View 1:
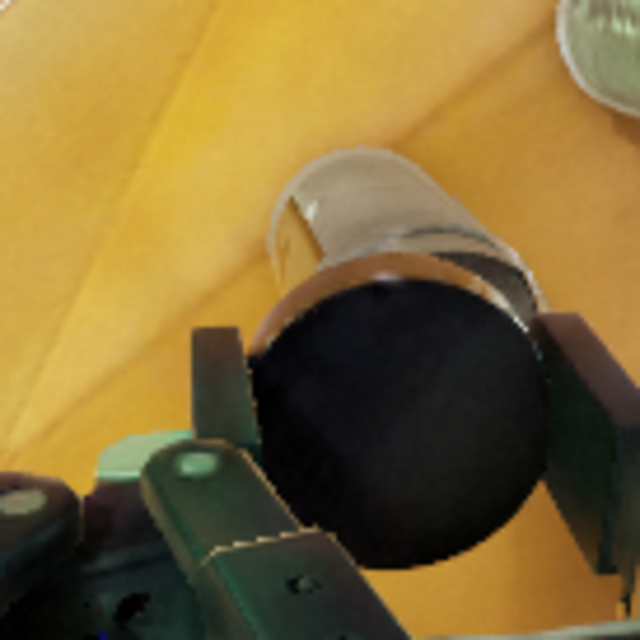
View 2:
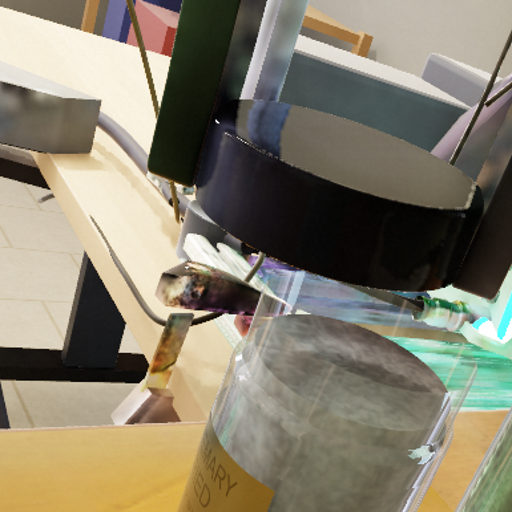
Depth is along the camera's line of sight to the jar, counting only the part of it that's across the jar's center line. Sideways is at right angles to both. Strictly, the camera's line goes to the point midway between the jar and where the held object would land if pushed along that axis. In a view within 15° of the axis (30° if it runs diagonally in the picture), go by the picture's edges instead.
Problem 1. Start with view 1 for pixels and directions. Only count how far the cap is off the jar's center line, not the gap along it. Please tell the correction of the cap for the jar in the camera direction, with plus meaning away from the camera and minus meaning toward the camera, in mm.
+7.3 mm
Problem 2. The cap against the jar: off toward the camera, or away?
toward the camera
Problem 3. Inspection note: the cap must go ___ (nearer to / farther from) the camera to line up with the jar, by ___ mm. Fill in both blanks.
Farther from, 7.3 mm
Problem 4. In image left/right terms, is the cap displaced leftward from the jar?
Yes
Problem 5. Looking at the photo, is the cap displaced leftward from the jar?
Yes
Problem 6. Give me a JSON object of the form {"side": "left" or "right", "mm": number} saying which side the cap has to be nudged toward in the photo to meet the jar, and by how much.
{"side": "right", "mm": 10.2}
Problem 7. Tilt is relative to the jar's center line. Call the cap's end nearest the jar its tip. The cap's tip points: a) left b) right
b
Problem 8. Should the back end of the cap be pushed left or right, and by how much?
Right, 3.7°
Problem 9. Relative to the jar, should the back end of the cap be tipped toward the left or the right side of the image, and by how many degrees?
Toward the right side, 3.7 degrees
